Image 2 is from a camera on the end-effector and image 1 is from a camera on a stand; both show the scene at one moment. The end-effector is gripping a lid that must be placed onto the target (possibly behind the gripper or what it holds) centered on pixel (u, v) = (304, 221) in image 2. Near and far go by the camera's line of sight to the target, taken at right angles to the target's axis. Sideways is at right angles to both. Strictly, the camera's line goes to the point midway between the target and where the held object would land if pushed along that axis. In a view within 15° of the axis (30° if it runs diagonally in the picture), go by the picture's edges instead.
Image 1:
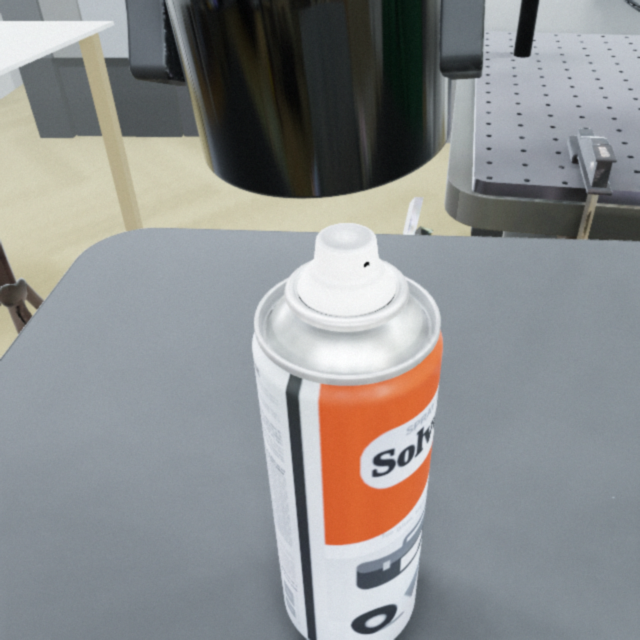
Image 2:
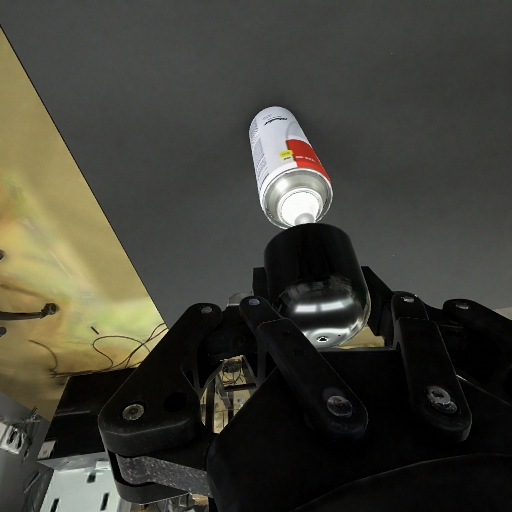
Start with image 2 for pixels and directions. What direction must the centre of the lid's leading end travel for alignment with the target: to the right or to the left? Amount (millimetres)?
4.8 mm right
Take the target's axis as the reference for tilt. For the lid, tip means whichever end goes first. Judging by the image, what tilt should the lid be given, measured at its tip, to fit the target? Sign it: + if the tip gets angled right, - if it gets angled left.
-5°
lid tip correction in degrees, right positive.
-5
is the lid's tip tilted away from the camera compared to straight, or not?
no
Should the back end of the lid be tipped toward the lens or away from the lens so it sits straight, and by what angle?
Toward the lens, 4°
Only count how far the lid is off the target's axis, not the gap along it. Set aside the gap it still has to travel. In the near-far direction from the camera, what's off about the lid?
It's too far from the camera.
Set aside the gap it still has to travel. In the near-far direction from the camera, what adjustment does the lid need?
Move it nearer the camera.
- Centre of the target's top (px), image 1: [346, 236]
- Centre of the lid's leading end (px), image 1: [325, 131]
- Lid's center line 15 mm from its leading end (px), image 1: [317, 62]
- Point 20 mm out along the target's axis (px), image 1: [345, 160]
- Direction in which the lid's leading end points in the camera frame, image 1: [0.11, 0.73, 0.67]
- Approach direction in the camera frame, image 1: [0.03, 0.79, 0.61]
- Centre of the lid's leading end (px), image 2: [307, 256]
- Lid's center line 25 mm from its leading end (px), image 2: [314, 291]
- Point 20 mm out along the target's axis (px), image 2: [311, 240]
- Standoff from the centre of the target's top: 28.5 mm
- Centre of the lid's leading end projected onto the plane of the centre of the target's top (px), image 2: [298, 227]
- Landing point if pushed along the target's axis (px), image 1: [328, 245]
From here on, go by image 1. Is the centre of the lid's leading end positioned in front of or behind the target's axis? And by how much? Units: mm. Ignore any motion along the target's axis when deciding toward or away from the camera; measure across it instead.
4.2 mm in front
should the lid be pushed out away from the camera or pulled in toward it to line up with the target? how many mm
pushed out away from the camera, 4.2 mm
